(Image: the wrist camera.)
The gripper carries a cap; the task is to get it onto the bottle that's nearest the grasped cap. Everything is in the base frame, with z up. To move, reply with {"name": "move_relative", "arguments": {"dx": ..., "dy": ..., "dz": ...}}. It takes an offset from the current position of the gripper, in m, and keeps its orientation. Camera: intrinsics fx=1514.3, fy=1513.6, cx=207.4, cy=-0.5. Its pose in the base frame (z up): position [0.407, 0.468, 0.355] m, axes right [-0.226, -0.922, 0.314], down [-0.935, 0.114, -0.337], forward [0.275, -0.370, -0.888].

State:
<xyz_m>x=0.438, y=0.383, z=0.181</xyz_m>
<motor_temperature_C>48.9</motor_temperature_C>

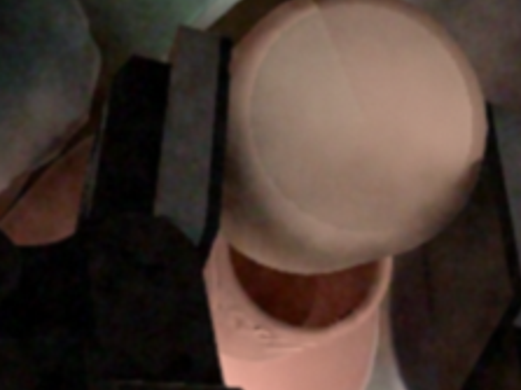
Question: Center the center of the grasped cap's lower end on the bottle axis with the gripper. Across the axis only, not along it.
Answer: {"name": "move_relative", "arguments": {"dx": -0.009, "dy": -0.010, "dz": 0.000}}

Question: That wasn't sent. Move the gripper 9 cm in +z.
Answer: {"name": "move_relative", "arguments": {"dx": 0.000, "dy": 0.000, "dz": 0.090}}
